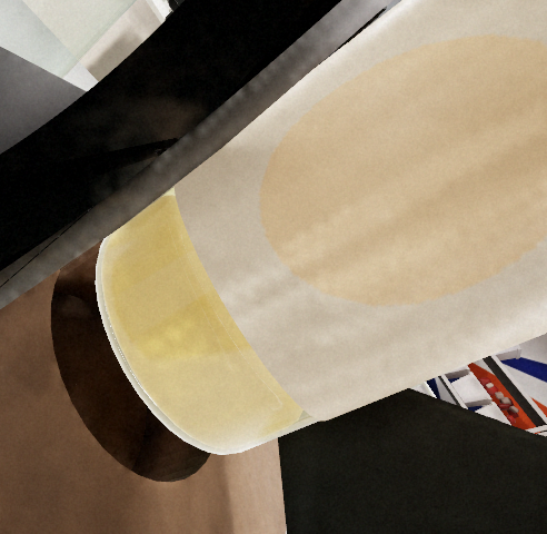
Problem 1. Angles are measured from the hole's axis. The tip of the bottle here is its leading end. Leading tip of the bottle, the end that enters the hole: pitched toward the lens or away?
Toward the lens

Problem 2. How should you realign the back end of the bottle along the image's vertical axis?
Tilt it down

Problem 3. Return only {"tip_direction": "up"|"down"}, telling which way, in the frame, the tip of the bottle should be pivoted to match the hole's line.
{"tip_direction": "up"}

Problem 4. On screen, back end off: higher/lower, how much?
Higher, 3°
